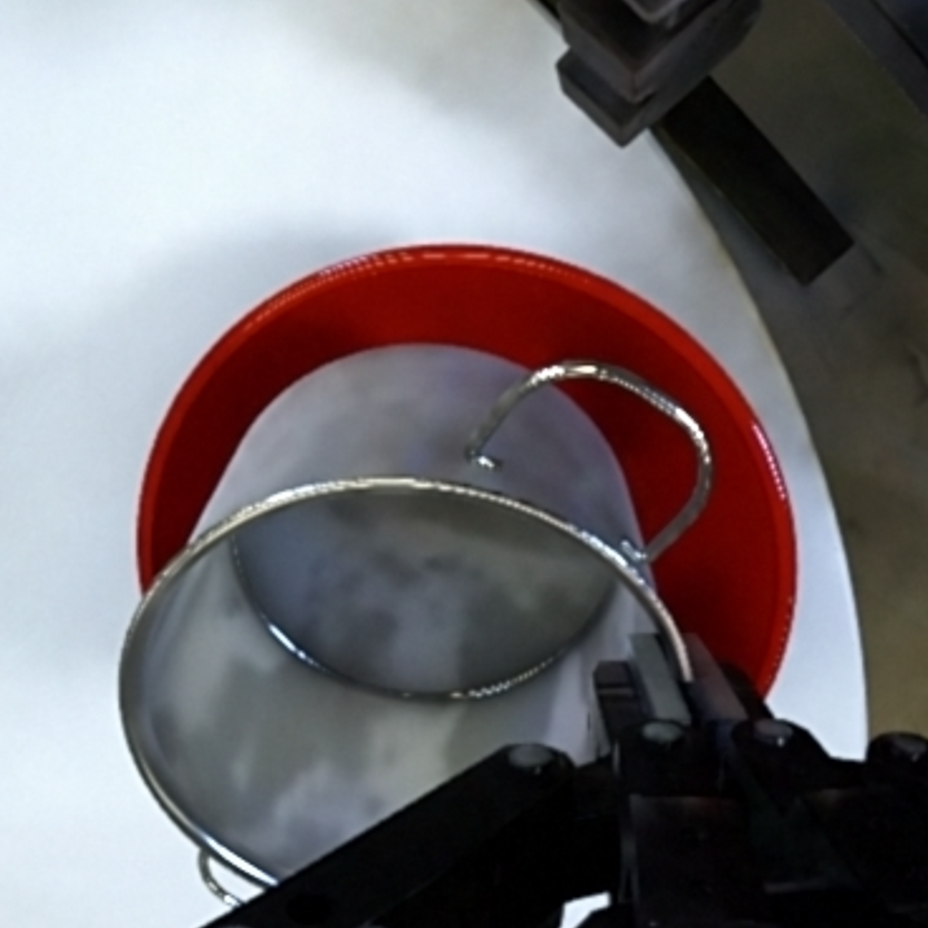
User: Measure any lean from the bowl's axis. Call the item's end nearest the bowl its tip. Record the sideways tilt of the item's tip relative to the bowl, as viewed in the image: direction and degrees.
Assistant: Left, 8.4°

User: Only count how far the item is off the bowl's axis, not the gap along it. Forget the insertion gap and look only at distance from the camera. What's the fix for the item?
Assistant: Move it away from the camera.

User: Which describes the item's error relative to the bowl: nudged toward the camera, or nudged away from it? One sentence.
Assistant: It's nudged toward the camera.

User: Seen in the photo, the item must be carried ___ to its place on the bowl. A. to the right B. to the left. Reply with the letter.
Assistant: A

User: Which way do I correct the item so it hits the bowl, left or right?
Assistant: right

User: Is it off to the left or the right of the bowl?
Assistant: left

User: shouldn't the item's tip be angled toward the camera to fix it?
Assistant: no

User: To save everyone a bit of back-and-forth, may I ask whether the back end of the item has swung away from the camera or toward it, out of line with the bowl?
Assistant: Away

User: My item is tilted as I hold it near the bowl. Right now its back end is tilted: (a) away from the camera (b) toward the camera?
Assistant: a
